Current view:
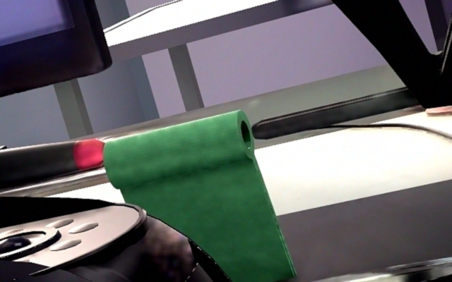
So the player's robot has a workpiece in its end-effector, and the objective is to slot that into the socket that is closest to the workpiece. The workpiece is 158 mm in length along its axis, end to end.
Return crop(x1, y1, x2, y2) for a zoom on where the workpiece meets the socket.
crop(210, 90, 330, 210)
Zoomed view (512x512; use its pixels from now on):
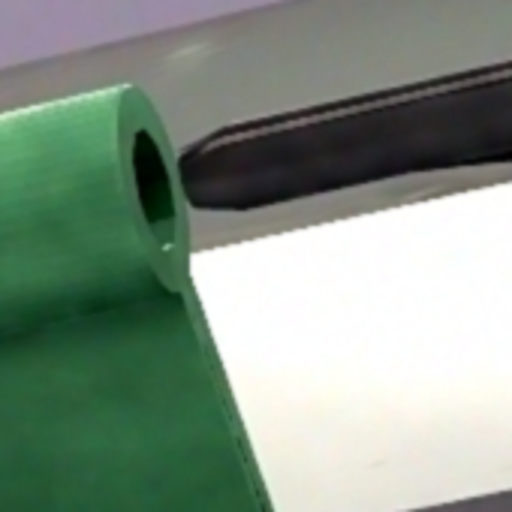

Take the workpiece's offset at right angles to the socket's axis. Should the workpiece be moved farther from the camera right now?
Yes

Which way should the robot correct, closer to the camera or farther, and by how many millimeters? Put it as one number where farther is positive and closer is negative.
+3.5 mm

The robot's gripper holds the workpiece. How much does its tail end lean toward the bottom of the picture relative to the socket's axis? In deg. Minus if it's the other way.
0

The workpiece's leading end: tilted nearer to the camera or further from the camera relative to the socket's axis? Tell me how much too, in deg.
0°

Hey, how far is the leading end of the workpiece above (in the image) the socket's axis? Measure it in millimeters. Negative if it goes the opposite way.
0.3
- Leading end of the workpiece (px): (188,177)
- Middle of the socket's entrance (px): (154,189)
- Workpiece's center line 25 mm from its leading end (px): (444,119)
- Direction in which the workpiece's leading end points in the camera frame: [-0.93, 0.21, 0.29]

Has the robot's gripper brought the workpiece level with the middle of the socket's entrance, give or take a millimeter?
No
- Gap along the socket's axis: 4.4 mm
